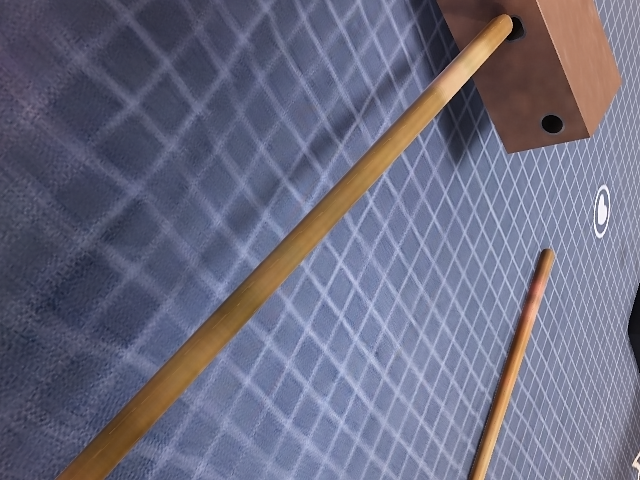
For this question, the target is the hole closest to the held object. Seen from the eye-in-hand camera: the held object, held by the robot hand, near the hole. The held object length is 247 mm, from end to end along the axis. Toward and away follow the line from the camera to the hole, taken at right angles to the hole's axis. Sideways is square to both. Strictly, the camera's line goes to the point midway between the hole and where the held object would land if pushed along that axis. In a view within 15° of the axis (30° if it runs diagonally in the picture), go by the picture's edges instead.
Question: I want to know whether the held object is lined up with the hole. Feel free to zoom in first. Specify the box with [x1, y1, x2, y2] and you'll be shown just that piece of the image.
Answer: [440, 0, 540, 100]
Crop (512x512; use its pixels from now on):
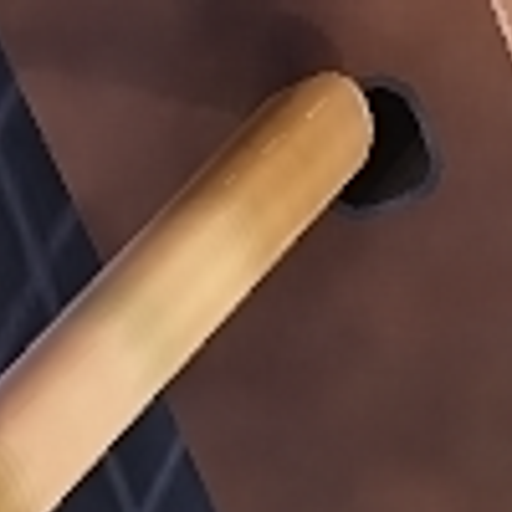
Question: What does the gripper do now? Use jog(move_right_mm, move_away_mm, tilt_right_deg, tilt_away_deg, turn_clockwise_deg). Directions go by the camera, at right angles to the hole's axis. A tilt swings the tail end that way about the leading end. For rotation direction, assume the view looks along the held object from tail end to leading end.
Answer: jog(3.5, 3.0, 1, 0, 0)
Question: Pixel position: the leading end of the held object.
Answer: (333, 112)
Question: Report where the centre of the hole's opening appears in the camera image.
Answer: (368, 148)
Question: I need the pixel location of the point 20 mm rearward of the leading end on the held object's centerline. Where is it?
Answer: (212, 242)
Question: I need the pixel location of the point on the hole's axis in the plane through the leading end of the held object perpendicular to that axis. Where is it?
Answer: (343, 177)
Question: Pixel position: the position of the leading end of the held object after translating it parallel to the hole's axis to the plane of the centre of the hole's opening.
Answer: (358, 84)
